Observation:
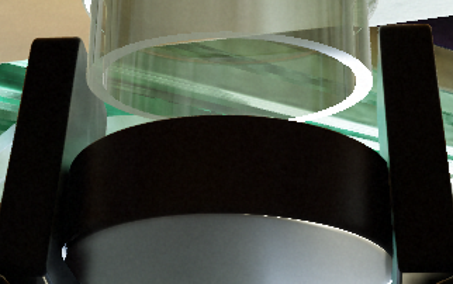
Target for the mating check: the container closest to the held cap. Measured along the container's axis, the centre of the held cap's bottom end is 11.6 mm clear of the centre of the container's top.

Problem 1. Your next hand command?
Tilt the held cap's back end 8° to the far side, pivoting on its leading end. Shift the held cap 7.2 mm to the near side. Then guide it straight on.
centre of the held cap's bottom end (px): [230, 183]
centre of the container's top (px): [228, 85]
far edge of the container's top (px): [228, 128]
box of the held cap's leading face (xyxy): [69, 113, 393, 238]
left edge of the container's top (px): [86, 84]
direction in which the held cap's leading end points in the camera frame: [0.03, -0.82, 0.57]
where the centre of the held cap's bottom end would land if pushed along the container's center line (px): [230, 102]
